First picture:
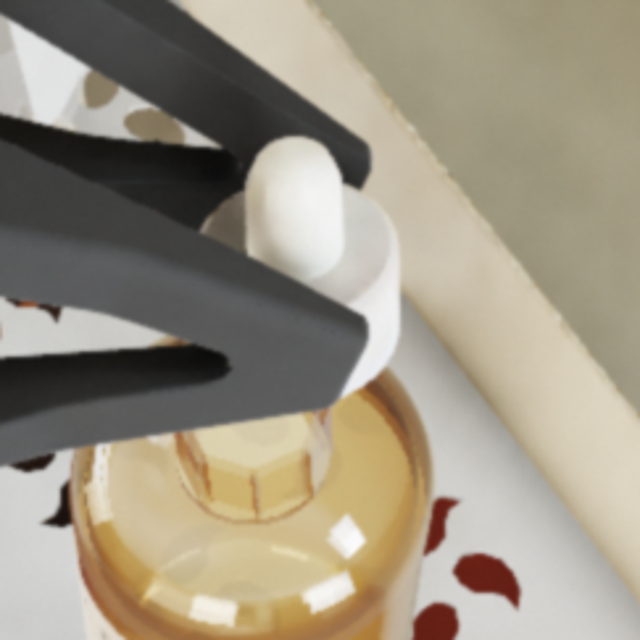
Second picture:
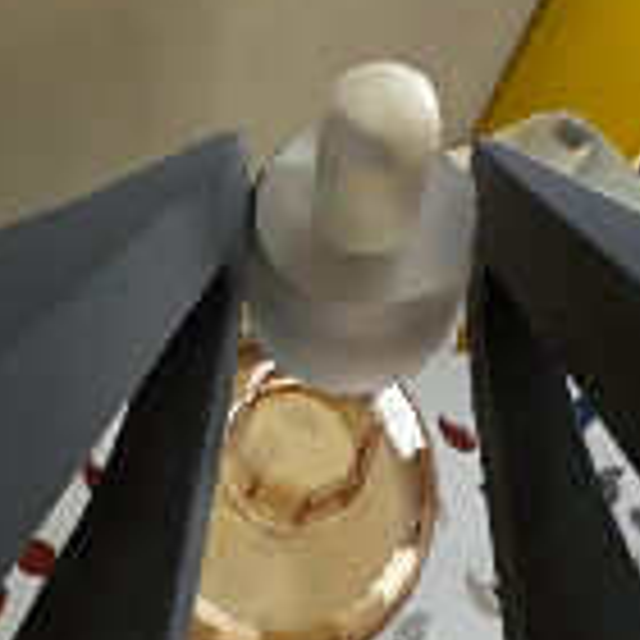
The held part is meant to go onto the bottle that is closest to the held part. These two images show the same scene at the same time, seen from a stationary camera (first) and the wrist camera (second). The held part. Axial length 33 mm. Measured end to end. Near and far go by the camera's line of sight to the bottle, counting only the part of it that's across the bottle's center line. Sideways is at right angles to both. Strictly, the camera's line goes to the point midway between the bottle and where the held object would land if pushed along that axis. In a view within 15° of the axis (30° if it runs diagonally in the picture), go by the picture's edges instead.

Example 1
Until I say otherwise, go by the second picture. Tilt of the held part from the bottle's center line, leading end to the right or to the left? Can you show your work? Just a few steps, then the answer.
Leading end at [351, 289]
30 mm back along its center line: [358, 123]
If it were straight, that would be at [425, 116]
The difference has a component of 57.0 px to the left
At about 11.58 px/mm, that's 57.0 / 11.58 = 4.9 mm
Its top leans asin(4.9 / 30) = 9° that way, so its leading end points to the right
So: Right
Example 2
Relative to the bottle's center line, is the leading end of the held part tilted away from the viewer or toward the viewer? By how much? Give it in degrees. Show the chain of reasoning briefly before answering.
Leading end at [351, 289]
30 mm back along its center line: [358, 123]
If it were straight, that would be at [425, 116]
The difference has a component of 28.6 px toward the viewer
At about 8.26 px/mm, that's 28.6 / 8.26 = 3.5 mm
Its top leans asin(3.5 / 30) = 7° that way, so its leading end points away from the viewer
So: 7° away
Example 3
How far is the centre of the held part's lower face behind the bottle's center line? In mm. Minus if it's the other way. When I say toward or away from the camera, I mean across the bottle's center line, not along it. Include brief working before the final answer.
The second picture: leading end at [351, 289], bottle at [311, 418]
The first picture: leading end at [298, 327], bottle at [251, 408]
Let g be the gap along the axis, d the offset away from the second picture's camera, and s the offset to the right in the second picture
s ≈ -1.9 mm
In the second picture it looks 14.5 mm out along the axis: 0.4 g + 0.92 d + 0.02 s = 14.5
In the first picture it looks 9.2 mm out along the axis: 0.45 g - 0.39 d - 0.8 s = 9.2
Solving: g = 22.3 mm, d = 6.1 mm
So: +6.1
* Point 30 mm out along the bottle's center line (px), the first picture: [242, 294]
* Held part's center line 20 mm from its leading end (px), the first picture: [286, 218]
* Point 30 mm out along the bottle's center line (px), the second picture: [363, 306]
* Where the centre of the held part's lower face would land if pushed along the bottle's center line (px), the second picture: [316, 371]
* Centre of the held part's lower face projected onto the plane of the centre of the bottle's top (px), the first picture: [302, 410]
